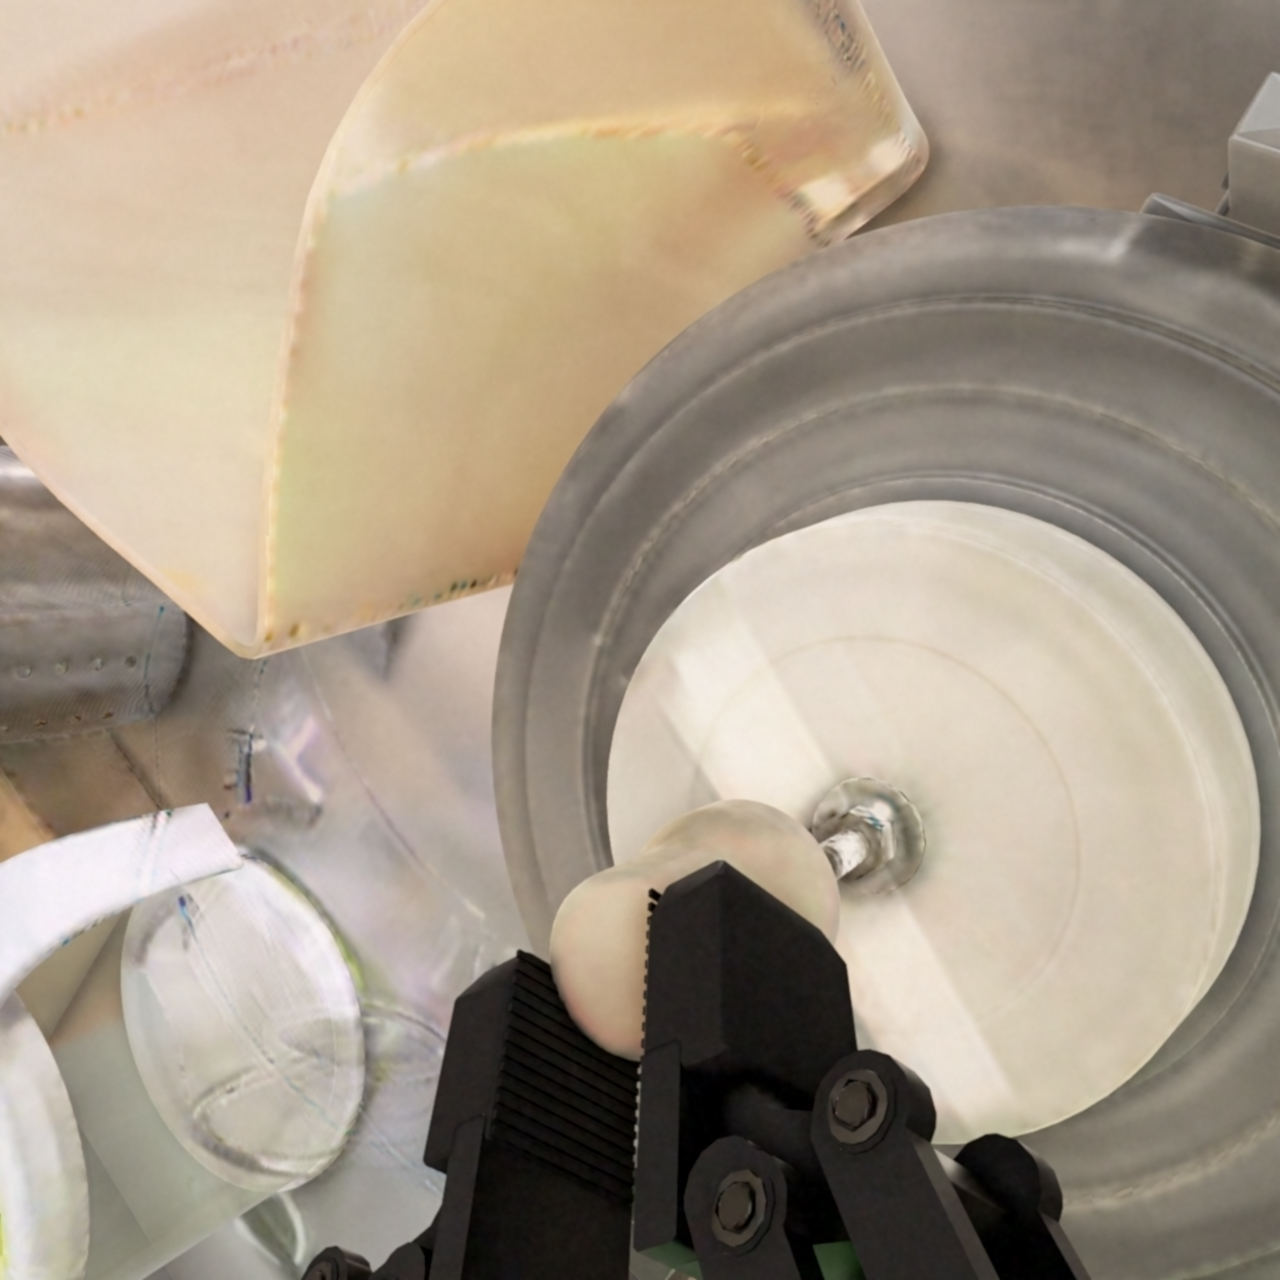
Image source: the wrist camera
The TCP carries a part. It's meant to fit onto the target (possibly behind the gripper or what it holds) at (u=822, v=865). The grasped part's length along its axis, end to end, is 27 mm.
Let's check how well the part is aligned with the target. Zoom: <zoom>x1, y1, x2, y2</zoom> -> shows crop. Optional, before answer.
<zoom>530, 730, 870, 1070</zoom>
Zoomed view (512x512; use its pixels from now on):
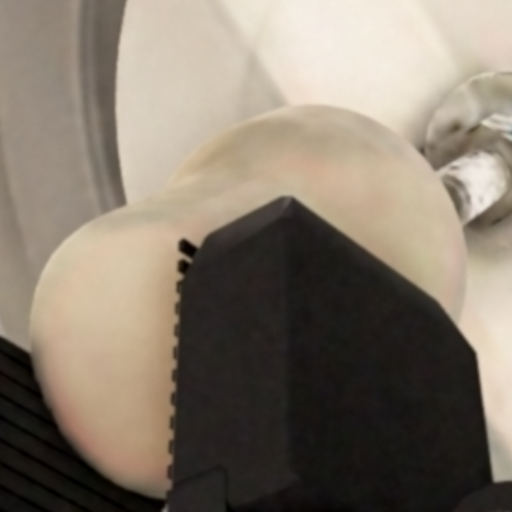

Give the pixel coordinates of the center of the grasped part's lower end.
(329,250)

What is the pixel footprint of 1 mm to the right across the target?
11.9

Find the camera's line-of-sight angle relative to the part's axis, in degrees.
29.7°

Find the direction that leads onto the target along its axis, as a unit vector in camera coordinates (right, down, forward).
[0.51, -0.07, 0.86]

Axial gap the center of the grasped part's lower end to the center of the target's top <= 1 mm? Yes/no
No

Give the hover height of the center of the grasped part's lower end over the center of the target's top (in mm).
14 mm

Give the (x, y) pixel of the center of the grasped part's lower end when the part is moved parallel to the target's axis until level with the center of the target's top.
(403,203)

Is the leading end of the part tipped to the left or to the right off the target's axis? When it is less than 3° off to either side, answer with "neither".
neither

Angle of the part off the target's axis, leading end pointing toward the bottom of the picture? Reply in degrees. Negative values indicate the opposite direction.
1.0

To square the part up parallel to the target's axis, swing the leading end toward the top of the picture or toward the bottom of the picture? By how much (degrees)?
Up, 1.0°

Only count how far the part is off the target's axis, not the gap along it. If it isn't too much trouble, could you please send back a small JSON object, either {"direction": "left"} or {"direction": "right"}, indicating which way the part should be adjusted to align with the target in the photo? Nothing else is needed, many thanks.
{"direction": "right"}

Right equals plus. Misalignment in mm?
-3 mm
